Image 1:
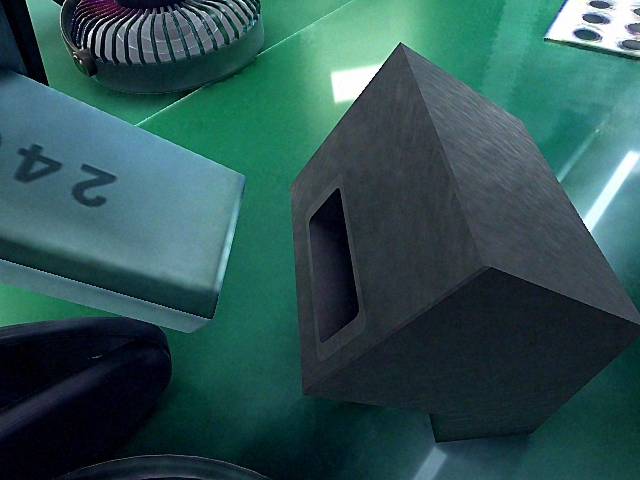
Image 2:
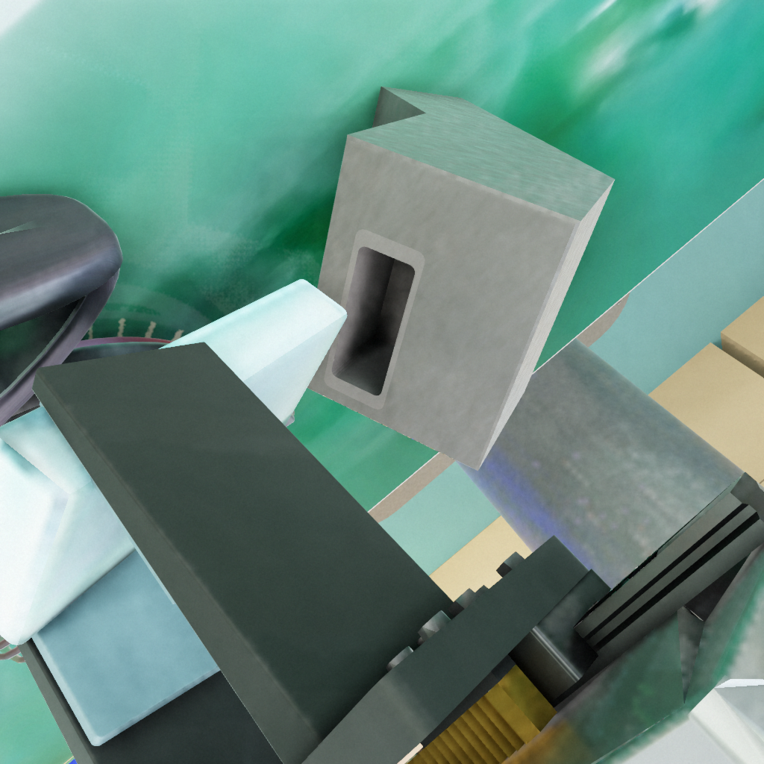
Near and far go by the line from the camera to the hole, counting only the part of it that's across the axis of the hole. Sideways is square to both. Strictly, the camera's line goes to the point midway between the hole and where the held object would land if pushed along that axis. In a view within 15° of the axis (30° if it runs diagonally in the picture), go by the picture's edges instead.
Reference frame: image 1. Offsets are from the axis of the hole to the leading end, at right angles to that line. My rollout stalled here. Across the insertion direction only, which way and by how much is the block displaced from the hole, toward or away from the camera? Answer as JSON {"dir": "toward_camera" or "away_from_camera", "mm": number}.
{"dir": "away_from_camera", "mm": 5.4}
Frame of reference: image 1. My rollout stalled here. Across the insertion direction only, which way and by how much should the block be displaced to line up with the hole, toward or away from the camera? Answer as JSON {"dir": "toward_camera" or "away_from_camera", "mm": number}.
{"dir": "toward_camera", "mm": 5.4}
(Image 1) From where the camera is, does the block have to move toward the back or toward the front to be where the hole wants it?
front
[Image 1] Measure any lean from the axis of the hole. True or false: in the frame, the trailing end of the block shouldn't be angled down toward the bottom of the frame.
False
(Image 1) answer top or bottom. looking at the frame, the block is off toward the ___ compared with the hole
bottom
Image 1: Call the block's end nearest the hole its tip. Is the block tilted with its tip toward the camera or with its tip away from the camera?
It's tilted 2° with its tip toward the camera.
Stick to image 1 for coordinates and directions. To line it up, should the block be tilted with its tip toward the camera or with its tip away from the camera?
Tilt it 2° with its tip away from the camera.
